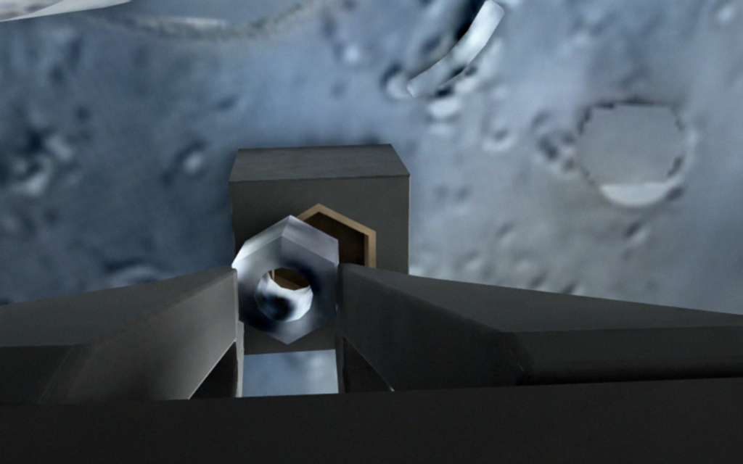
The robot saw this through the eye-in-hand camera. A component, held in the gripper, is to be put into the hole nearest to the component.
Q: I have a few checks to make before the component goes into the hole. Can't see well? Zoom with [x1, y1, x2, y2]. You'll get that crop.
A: [110, 90, 390, 370]
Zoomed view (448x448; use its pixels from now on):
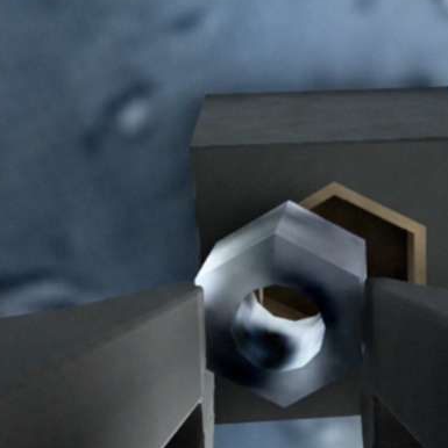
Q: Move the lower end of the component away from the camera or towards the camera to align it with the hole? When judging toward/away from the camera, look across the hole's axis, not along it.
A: away
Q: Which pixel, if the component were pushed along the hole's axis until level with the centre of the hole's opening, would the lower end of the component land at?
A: (292,270)
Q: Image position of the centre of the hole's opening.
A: (337,278)
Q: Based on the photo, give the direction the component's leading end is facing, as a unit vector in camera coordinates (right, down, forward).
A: [0.00, -0.29, 0.96]
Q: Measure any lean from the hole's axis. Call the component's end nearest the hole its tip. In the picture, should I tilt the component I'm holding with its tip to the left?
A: Yes
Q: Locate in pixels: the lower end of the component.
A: (293,281)
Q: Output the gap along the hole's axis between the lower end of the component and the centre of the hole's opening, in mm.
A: 3.1
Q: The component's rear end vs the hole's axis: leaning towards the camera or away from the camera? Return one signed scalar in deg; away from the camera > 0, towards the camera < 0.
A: -3
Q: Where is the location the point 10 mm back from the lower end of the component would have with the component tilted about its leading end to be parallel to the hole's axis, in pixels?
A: (293,323)
